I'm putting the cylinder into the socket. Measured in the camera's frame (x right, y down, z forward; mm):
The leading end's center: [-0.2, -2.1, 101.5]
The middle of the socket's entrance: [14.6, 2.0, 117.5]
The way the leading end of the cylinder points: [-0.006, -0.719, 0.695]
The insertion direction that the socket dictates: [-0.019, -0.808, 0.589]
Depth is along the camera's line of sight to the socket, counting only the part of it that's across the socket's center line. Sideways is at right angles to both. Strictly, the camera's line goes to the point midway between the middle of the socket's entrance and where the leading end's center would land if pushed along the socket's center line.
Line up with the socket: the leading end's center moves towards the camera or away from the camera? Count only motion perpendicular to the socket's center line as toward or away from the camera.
away
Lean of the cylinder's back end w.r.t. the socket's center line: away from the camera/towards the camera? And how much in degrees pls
towards, 8.0°
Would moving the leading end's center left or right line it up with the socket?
right
